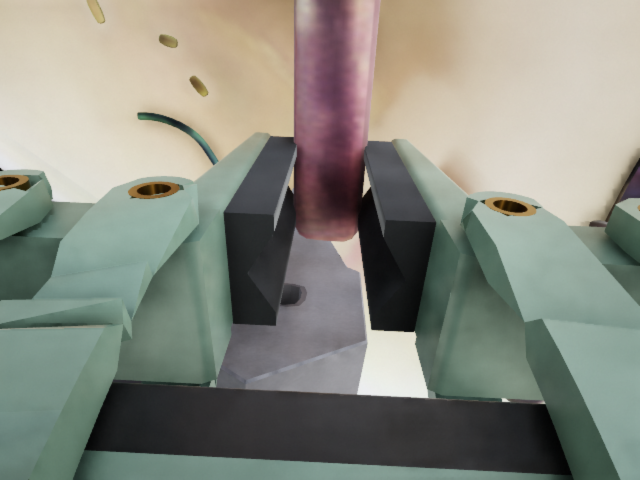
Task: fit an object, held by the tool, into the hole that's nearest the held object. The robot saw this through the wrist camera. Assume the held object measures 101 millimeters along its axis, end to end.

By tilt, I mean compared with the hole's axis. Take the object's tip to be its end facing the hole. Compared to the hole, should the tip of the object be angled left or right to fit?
Left.
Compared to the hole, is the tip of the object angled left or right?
Right.
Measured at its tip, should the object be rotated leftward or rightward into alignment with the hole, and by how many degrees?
Leftward, 4°
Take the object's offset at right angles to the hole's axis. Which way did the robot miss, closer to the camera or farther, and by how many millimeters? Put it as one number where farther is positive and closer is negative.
+6 mm
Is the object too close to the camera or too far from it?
Too far
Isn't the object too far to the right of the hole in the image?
Yes
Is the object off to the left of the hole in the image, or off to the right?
It's off to the right.
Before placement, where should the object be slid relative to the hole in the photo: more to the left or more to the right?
It should be slid more to the left.
